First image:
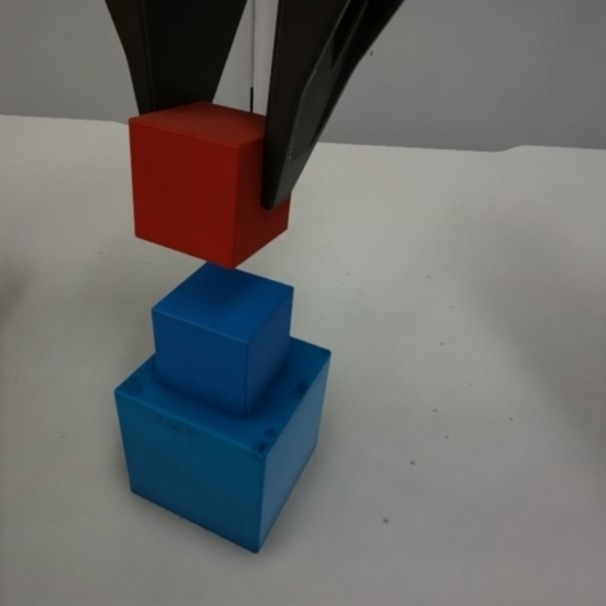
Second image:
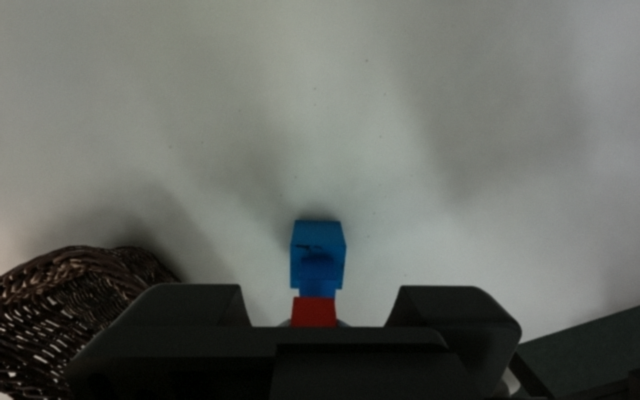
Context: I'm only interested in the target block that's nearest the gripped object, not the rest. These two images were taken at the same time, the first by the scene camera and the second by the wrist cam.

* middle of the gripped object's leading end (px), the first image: (215, 233)
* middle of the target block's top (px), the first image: (226, 296)
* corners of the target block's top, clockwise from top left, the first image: (148, 307), (208, 258), (295, 285), (248, 342)
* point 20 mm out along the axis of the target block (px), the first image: (226, 231)
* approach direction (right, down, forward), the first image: [-0.08, 0.82, 0.57]
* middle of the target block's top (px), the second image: (317, 294)
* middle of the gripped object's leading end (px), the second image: (312, 313)
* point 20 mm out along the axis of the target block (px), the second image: (317, 315)
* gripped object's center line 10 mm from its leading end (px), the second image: (312, 324)
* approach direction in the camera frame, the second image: [-0.02, -0.35, 0.94]
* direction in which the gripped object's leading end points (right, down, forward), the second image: [-0.03, -0.29, 0.96]
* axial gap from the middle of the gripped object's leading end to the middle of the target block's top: 1.84 cm
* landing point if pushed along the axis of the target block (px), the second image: (313, 293)
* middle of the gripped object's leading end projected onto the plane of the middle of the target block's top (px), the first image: (215, 292)

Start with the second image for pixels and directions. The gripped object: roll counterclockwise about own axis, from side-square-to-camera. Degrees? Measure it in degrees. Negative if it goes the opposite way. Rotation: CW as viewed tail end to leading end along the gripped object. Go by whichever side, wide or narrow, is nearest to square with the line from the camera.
-3

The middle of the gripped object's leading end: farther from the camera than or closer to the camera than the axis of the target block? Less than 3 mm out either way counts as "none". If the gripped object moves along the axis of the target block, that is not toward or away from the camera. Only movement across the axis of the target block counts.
none

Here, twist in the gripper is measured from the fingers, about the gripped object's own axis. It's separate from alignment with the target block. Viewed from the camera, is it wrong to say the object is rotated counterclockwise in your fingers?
Yes

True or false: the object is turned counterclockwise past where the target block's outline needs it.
False

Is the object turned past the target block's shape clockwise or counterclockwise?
clockwise

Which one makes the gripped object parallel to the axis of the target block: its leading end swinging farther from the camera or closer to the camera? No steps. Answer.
closer

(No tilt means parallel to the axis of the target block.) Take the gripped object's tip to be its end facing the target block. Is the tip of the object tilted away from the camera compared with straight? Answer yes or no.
yes

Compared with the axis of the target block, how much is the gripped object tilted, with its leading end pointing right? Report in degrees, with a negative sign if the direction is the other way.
-1
